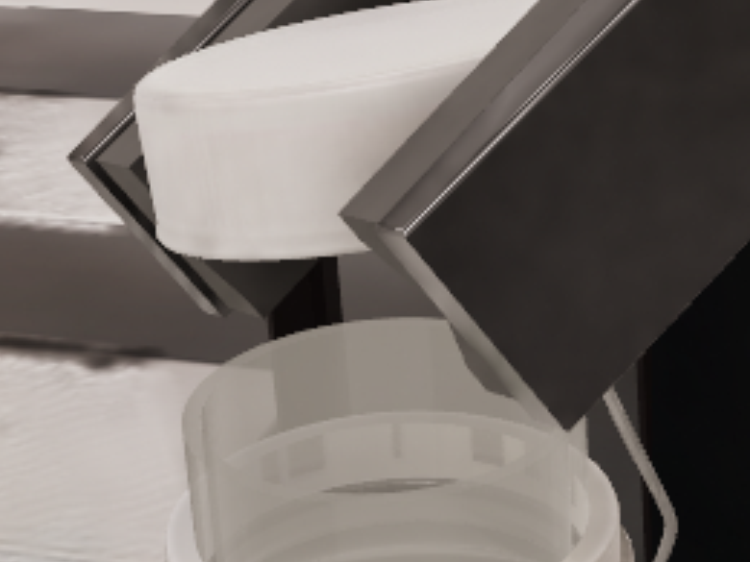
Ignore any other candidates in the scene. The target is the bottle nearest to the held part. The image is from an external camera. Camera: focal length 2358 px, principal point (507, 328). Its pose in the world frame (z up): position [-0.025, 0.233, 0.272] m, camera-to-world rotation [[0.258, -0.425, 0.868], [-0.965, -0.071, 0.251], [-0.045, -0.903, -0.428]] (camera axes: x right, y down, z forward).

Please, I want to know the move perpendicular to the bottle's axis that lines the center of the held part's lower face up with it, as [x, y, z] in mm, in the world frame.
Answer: [-2.1, 2.1, 0.0]

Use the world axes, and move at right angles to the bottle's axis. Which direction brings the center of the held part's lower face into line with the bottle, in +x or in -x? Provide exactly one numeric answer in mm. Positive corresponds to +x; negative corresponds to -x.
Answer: -2.1

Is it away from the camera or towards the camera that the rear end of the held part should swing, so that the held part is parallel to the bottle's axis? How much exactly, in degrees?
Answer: 10° towards

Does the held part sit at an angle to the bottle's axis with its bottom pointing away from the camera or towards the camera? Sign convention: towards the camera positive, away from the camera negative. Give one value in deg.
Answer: +10

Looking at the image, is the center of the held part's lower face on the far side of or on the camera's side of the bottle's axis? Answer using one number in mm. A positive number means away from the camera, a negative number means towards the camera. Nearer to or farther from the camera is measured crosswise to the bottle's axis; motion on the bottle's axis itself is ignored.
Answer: +1.3

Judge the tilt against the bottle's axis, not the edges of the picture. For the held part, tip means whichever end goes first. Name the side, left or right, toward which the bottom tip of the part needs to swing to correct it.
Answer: left

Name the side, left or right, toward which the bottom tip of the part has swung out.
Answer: right

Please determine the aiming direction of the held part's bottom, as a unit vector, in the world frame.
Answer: [-0.13, -0.16, -0.98]

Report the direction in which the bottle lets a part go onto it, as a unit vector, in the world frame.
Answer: [0.00, 0.00, -1.00]

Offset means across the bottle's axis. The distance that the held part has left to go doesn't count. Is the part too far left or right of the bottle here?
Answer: right

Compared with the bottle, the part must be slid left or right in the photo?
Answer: Left
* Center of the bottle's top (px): (383, 403)
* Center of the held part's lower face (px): (399, 189)
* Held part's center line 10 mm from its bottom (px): (378, 72)
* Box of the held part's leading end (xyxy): [157, 128, 640, 260]
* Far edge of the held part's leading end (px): (399, 143)
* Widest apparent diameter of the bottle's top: 406 px
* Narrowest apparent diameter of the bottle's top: 184 px
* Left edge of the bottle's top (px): (179, 418)

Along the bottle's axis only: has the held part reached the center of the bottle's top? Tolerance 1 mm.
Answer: No
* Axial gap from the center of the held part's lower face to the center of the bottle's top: 19.1 mm
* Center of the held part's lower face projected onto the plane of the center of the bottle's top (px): (413, 394)
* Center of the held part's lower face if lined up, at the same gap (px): (368, 198)
